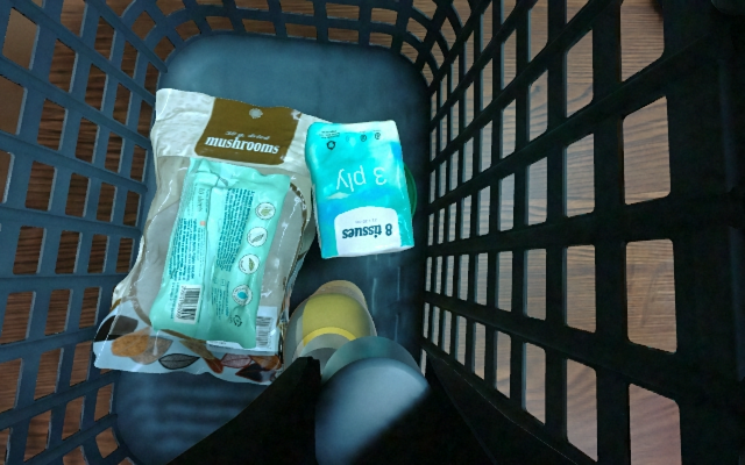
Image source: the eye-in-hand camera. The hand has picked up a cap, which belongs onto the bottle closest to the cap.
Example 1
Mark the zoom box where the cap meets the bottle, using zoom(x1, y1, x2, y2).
zoom(220, 215, 470, 465)
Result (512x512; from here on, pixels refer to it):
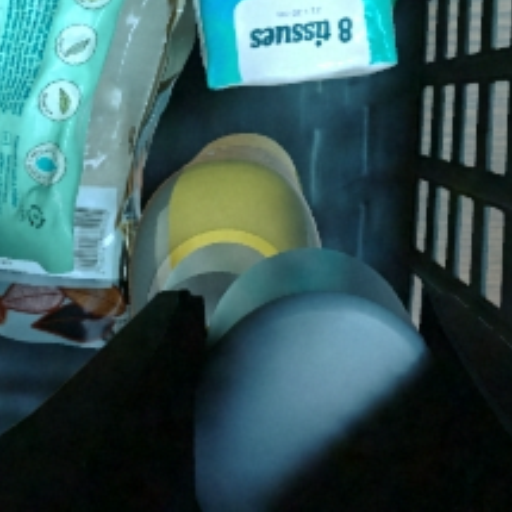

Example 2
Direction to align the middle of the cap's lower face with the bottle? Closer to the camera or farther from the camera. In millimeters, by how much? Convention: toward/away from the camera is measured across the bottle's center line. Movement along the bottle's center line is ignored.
5.6 mm farther

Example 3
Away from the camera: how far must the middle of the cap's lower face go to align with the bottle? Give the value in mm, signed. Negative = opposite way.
5.6

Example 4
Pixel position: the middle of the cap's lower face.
(310, 356)

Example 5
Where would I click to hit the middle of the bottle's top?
(214, 348)

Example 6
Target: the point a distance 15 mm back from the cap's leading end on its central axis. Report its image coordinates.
(315, 397)

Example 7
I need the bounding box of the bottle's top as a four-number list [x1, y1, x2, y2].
[139, 272, 288, 426]

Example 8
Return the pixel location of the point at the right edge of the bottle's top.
(289, 349)

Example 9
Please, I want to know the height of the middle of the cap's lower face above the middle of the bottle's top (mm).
18.9

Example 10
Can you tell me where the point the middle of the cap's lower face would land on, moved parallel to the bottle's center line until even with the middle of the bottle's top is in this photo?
(303, 317)
